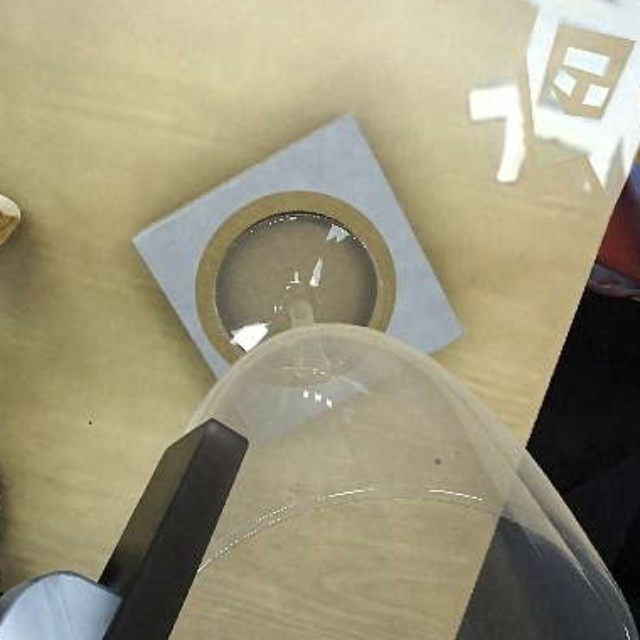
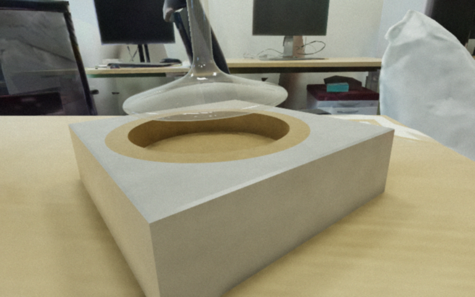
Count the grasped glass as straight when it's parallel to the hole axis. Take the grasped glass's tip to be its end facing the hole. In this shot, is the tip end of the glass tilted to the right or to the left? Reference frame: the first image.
It's tilted to the right.
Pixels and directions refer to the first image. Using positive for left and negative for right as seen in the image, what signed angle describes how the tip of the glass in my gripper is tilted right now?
-2°
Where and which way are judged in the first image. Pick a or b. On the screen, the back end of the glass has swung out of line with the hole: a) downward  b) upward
a
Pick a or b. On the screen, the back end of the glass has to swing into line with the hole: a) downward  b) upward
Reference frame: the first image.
b
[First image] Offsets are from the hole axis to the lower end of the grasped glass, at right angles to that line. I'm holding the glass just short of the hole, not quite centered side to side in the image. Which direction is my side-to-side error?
Leftward.
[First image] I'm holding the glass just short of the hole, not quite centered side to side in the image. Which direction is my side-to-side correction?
Rightward.
